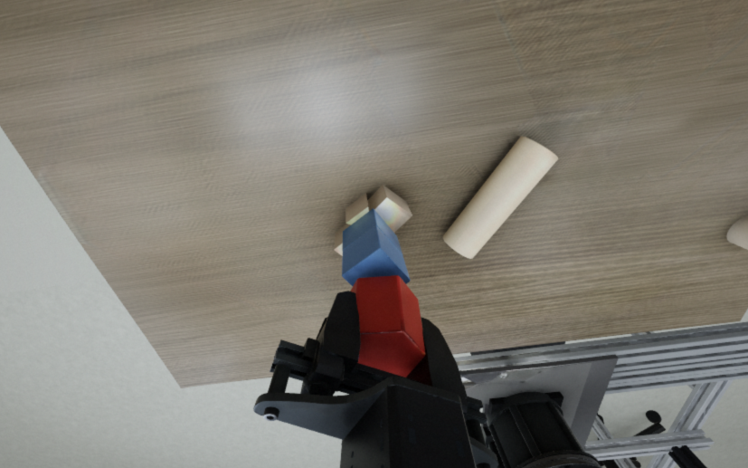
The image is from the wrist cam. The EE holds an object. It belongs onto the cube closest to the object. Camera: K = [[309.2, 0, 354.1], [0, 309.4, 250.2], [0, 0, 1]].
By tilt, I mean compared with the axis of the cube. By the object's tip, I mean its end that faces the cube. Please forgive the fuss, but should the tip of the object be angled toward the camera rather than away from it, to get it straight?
No
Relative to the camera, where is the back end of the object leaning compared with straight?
Away from the camera
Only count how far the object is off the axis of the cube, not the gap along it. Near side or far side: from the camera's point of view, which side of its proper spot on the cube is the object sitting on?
Far side
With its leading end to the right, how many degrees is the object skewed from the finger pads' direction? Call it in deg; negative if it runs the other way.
0
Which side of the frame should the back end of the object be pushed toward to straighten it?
Right
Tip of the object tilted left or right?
Right
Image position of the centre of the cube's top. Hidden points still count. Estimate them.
[376, 278]
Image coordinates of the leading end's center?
[380, 301]
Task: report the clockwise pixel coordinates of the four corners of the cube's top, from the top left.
[340, 276], [380, 247], [411, 281], [372, 307]
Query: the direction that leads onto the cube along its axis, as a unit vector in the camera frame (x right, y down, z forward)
[-0.02, -0.49, 0.87]
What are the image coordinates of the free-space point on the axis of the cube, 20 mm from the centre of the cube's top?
[379, 299]
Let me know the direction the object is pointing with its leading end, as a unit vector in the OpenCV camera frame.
[0.06, -0.57, 0.82]
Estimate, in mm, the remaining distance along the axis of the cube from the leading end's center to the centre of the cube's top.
5.6 mm
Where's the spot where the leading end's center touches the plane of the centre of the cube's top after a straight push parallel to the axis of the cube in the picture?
[379, 295]
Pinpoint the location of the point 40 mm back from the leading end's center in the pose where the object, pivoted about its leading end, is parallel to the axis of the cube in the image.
[388, 353]
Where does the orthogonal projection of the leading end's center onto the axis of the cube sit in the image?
[377, 284]
